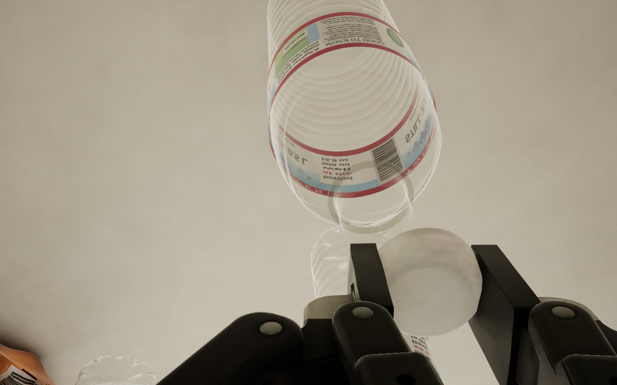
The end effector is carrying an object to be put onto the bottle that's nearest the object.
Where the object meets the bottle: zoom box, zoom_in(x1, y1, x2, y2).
zoom_in(260, 100, 510, 350)
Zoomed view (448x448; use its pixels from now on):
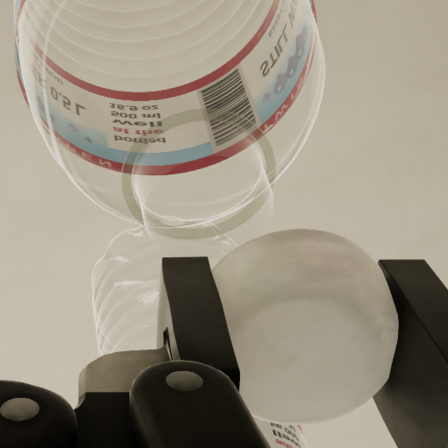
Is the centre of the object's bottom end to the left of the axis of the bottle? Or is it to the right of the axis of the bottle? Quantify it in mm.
7.7 mm right
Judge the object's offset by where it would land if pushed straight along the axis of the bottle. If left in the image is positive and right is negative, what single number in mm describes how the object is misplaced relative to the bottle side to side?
-7.7 mm
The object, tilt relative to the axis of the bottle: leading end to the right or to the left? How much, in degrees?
3° right
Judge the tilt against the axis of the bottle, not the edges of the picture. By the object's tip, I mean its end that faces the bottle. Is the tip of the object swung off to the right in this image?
Yes.
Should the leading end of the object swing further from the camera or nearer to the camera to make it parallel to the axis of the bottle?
nearer
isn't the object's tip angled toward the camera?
no
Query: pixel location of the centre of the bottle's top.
(208, 211)
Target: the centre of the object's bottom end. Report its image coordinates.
(291, 306)
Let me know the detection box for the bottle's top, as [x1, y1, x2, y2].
[143, 156, 274, 262]
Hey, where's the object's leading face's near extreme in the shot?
(268, 231)
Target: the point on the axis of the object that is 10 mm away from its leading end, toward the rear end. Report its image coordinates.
(303, 350)
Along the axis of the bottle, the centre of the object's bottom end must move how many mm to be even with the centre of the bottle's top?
28.0 mm
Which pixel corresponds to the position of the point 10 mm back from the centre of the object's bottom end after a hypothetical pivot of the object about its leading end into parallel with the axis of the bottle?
(307, 353)
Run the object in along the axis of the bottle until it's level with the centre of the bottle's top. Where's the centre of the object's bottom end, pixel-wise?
(252, 197)
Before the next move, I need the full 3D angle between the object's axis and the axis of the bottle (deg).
6
